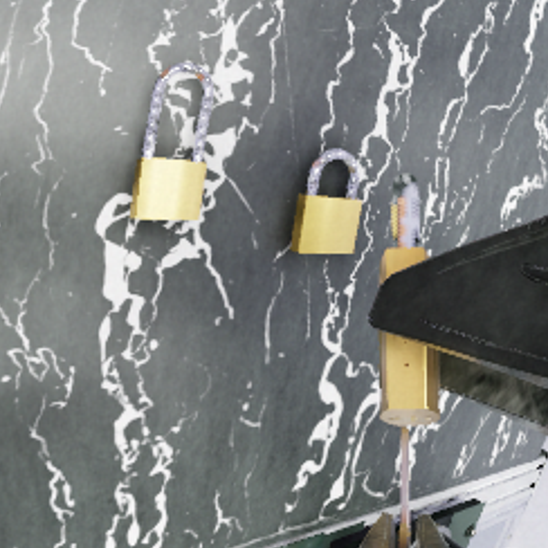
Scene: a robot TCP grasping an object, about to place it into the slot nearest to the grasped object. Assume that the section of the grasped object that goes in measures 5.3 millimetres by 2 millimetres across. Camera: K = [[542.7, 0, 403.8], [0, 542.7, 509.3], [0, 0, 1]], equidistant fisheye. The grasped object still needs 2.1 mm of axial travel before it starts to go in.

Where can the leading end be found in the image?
(405, 427)

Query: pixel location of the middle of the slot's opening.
(410, 419)

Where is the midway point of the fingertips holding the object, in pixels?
(403, 506)

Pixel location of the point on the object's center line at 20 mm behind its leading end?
(404, 503)

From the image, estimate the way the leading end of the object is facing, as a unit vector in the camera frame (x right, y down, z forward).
[0.00, -1.00, -0.02]

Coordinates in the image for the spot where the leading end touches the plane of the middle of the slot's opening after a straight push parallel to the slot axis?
(404, 420)

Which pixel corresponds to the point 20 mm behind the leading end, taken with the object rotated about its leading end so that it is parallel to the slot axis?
(406, 502)

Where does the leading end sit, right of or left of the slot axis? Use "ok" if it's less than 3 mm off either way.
ok

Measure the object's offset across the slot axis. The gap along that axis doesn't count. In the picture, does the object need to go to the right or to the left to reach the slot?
It needs to go to the right.

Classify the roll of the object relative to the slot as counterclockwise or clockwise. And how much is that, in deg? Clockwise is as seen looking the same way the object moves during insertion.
Unclear from this view: somewhere between 40 degrees clockwise and 13 degrees counterclockwise. A closer look or another angle would help.

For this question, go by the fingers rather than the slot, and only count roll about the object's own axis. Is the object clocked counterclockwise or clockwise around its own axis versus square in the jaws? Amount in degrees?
Hard to tell from this view: probably between 9 degrees clockwise and 44 degrees counterclockwise. A closer look or another angle would help.

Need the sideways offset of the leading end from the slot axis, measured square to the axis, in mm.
1.6
